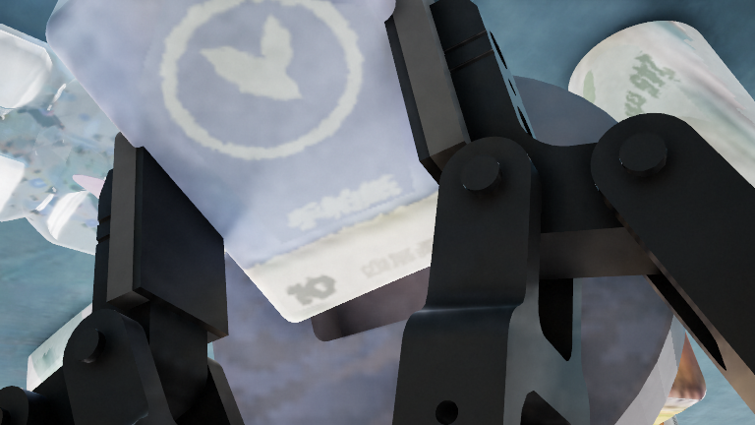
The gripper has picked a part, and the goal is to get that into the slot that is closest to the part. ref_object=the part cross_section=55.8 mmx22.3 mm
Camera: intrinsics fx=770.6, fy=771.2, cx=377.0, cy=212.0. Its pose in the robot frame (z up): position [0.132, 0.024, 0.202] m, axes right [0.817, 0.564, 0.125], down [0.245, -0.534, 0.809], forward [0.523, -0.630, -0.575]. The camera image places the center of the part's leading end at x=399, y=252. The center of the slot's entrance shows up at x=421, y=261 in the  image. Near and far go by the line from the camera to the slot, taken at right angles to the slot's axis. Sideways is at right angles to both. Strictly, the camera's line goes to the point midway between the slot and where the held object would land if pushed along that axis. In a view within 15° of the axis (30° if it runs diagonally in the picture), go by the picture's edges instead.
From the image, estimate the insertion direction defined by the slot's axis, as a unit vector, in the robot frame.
[0.83, -0.56, 0.00]
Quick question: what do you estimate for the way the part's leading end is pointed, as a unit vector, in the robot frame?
[0.84, -0.43, 0.33]
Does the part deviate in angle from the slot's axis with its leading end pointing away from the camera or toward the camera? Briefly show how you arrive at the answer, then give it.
If it were straight, the part would be seen about 35° from end-on
It's seen about 55° from end-on
Its back end leans 55 - 35 = 20° away from the camera, so its leading end points toward the camera
=> toward
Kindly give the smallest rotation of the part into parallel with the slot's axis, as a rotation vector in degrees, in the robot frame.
[11, 16, -6]
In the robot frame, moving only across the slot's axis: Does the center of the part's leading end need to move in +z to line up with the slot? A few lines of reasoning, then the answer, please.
Move right ≈ 2.8 mm, along [0.52, 0.77, -0.37]
Move away from the camera ≈ 6.7 mm, along [-0.21, -0.31, -0.93]
z: 2.8 × -0.37 + 6.7 × -0.93 = -7.3 mm
=> no
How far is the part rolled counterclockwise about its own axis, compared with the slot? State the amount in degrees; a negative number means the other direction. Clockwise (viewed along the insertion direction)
1
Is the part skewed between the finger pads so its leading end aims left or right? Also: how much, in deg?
0°
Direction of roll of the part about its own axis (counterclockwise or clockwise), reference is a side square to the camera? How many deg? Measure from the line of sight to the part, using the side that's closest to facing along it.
21° clockwise
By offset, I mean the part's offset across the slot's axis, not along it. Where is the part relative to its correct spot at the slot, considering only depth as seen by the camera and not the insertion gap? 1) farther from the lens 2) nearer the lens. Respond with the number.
2
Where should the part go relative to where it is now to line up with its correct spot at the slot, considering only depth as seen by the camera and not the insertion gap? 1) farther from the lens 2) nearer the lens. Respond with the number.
1
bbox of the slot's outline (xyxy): [299, 180, 558, 340]
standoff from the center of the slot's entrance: 17.7 mm
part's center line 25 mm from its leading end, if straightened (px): x=352, y=189
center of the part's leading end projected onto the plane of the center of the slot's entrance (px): x=425, y=288
